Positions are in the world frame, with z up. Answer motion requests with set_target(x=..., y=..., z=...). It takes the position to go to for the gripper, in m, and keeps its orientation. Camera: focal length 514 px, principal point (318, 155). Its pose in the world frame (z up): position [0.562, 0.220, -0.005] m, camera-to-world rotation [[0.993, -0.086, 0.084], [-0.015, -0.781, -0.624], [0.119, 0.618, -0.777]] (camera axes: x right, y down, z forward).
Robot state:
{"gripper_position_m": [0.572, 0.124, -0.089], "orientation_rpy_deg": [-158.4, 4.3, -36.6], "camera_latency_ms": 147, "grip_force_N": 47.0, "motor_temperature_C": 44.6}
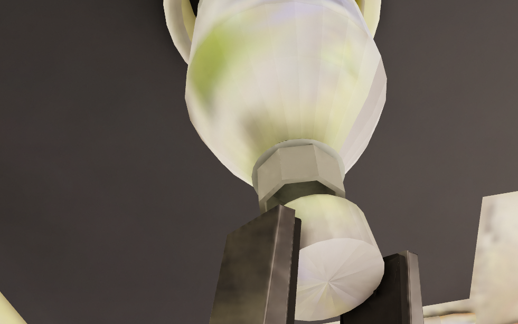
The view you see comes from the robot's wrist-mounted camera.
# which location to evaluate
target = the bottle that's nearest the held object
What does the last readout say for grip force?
47.0 N
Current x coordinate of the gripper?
0.572
